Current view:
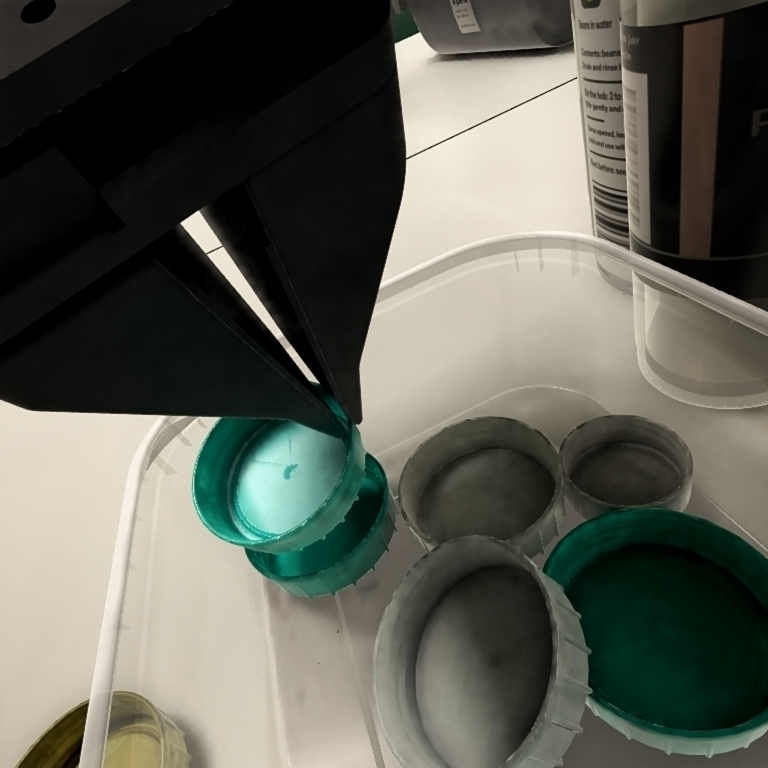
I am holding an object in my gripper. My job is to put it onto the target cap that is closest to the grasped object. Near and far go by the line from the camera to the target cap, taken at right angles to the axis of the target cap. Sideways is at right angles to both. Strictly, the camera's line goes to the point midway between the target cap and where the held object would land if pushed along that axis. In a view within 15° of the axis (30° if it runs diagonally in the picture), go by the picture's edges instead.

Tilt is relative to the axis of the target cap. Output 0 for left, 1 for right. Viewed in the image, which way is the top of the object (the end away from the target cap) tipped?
0

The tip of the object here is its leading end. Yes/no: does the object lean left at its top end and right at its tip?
yes

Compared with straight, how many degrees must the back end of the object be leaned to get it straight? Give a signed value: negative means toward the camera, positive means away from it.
+14.9°

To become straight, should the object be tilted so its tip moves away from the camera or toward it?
It should be tilted so its tip moves toward the camera.

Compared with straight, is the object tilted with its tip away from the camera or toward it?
It's tilted with its tip away from the camera.
